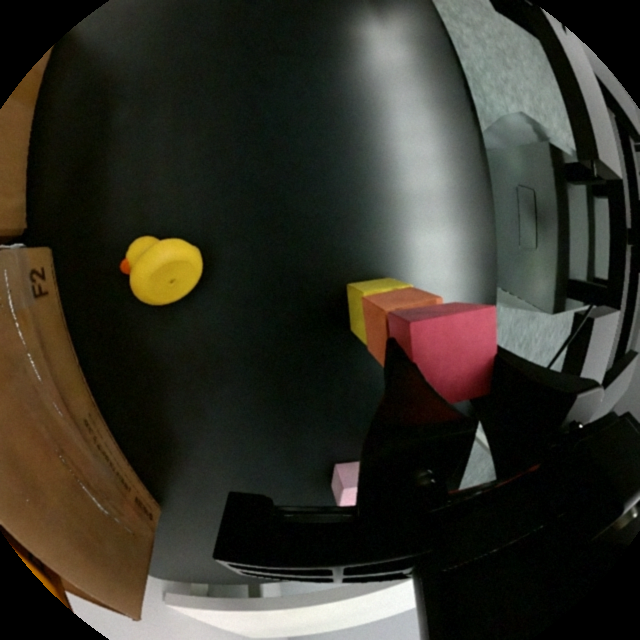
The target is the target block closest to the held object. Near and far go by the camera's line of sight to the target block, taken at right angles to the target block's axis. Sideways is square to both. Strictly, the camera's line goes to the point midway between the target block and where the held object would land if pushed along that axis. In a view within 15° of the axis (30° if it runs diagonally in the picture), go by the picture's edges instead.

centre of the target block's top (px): (417, 336)
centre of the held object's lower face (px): (425, 341)
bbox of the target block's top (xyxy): [383, 296, 444, 375]
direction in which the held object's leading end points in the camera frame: [0.03, -0.13, 0.99]
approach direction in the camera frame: [-0.18, -0.27, 0.95]
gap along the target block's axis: 7.4 mm
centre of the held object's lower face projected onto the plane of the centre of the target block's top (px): (418, 336)
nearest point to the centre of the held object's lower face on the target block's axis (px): (425, 341)
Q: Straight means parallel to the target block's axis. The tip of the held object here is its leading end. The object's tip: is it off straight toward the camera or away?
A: Away, by 15°.
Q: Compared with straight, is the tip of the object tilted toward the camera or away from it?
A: The tip is tilted 15° away from the camera.
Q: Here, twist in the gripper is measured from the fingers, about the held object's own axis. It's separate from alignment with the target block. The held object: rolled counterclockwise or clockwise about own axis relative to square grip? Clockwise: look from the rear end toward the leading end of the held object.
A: counterclockwise
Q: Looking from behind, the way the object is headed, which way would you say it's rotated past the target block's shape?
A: Clockwise.
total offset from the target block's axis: 0.5 mm
